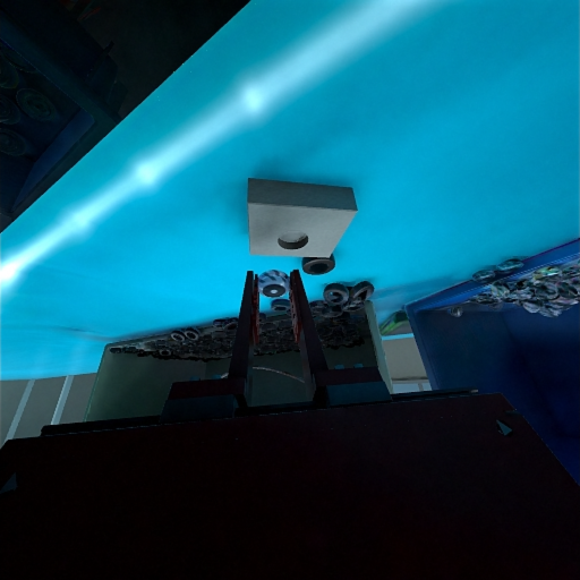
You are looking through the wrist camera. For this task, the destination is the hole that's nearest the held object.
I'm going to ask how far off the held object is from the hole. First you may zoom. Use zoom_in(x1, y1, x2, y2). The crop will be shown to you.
zoom_in(220, 180, 360, 320)
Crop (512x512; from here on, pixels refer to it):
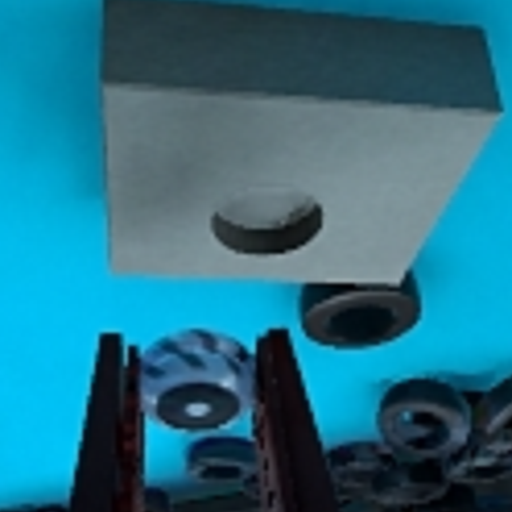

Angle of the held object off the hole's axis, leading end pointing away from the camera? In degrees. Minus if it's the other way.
12

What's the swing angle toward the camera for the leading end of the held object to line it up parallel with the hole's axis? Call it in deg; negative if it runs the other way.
12
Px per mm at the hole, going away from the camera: 2.9

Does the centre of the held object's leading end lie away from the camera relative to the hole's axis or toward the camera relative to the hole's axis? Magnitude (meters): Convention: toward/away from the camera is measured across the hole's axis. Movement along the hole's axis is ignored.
0.002 m toward
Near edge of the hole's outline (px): (268, 186)

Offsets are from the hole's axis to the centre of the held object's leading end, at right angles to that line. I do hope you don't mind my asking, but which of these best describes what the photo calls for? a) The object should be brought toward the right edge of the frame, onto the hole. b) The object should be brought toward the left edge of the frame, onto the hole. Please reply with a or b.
a

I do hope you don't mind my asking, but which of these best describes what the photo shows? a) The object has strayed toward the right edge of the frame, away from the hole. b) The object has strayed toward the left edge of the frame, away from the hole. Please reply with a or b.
b
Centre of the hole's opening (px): (267, 223)
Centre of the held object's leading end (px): (195, 357)
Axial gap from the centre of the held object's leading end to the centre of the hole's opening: 0.031 m
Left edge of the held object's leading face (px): (143, 361)
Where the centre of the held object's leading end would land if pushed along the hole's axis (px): (191, 221)
